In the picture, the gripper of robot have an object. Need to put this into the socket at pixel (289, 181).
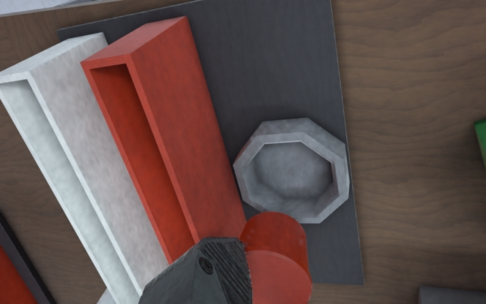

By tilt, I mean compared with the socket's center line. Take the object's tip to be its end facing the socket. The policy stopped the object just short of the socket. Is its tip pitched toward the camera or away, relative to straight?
Its tip is pitched away from the camera.
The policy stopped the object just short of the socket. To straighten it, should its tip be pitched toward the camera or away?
Its tip should be pitched toward the camera.
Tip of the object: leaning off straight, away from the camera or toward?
Away
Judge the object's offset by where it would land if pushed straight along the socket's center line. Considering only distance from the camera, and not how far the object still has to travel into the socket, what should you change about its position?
Move it closer to the camera
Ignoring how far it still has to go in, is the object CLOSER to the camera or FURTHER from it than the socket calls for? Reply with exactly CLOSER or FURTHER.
FURTHER
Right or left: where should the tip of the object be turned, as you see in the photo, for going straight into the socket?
right
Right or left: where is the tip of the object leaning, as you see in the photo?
left
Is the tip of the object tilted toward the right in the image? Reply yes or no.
no
